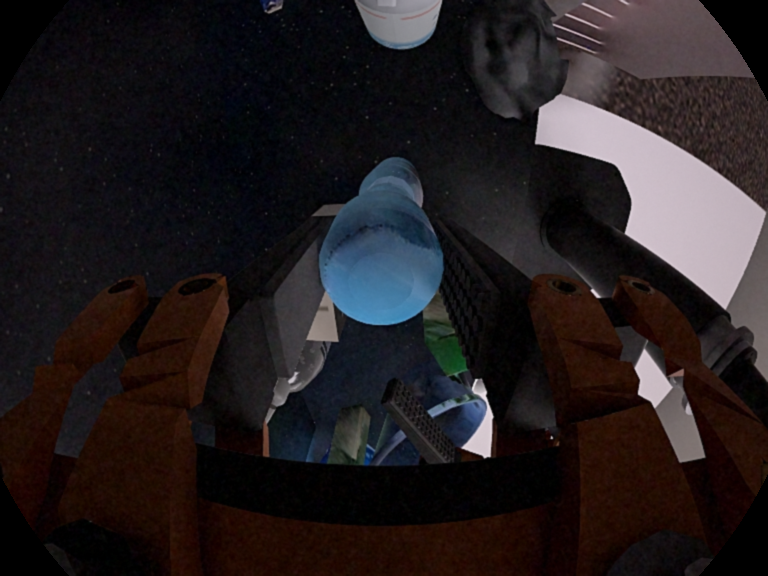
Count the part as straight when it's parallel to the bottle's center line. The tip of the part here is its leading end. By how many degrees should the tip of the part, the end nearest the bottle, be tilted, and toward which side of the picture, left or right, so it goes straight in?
4.8° to the right
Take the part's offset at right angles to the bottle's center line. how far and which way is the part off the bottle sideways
2.2 mm right
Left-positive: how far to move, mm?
2.2 mm
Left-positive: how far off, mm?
-2.2 mm
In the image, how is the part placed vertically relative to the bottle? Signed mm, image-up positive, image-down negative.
+3.8 mm
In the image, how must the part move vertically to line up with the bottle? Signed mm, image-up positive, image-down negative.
-3.8 mm
